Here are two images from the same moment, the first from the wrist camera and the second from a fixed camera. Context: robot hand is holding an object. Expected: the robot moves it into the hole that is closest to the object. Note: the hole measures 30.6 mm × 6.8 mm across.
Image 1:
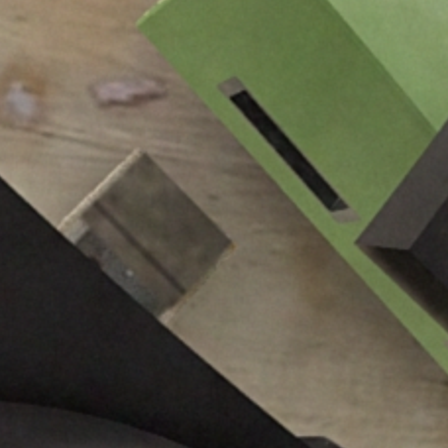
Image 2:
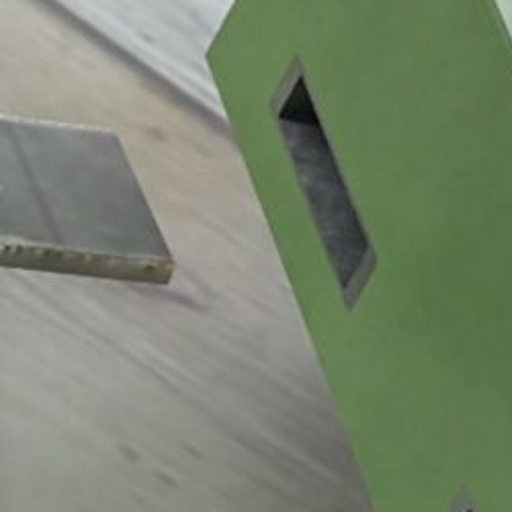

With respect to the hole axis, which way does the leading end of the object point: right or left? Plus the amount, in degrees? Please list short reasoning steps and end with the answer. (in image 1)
Leading end at (187, 197)
20 mm back along its center line: (115, 271)
If it were straight, that would be at (118, 271)
The difference has a component of 2.5 px left
At about 5.45 px/mm, that's 2.5 / 5.45 = 0.5 mm
Its back end leans asin(0.5 / 20) = 1° that way, so its leading end points right
So: right, 1°

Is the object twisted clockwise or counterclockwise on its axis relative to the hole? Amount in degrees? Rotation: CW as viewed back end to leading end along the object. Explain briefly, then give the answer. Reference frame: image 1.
Across its leading end, its midline runs from (138, 146) to (235, 246)
Matched to the hole, that would run from (140, 145) to (233, 246)
So it's rolled about 6° counterclockwise
So: counterclockwise, 6°

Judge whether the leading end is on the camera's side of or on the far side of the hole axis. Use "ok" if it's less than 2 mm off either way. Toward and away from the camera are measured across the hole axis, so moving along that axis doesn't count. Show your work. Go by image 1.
Image 1: leading end at (187, 197), hole at (289, 153)
Image 2: leading end at (142, 207), hole at (322, 181)
Let g be the gap along the axis, d the offset away from image 1's camera, and s the offset to the right in image 1
s ≈ -9.0 mm
In image 1 it looks 18.9 mm out along the axis: 0.88 g + 0.48 d + 0.02 s = 18.9
In image 2 it looks 6.8 mm across the axis (down is positive): 0.93 d + 0.36 s = 6.8
Solving: g = 15.8 mm, d = 10.8 mm
So: far side

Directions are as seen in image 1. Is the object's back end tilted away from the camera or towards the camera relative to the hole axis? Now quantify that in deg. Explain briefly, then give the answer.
If it were straight, the object would be seen about 68° from end-on
It's seen about 72° from end-on
Its back end leans 72 - 68 = 4° away from the camera, so its leading end points towards the camera
So: away, 4°

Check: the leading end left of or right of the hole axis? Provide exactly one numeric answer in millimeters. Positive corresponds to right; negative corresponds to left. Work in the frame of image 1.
-9.0
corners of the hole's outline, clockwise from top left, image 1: (227, 97), (245, 89), (350, 208), (330, 212)
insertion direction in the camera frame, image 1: [0.64, -0.61, 0.47]
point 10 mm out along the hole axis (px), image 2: (245, 166)
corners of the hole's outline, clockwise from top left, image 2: (301, 72), (369, 247), (344, 291), (277, 116)
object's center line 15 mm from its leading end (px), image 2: (20, 192)
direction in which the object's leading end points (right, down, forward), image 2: [0.87, 0.08, 0.48]
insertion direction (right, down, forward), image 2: [0.84, 0.13, 0.53]
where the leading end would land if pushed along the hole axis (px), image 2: (264, 229)
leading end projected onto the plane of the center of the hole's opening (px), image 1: (237, 142)
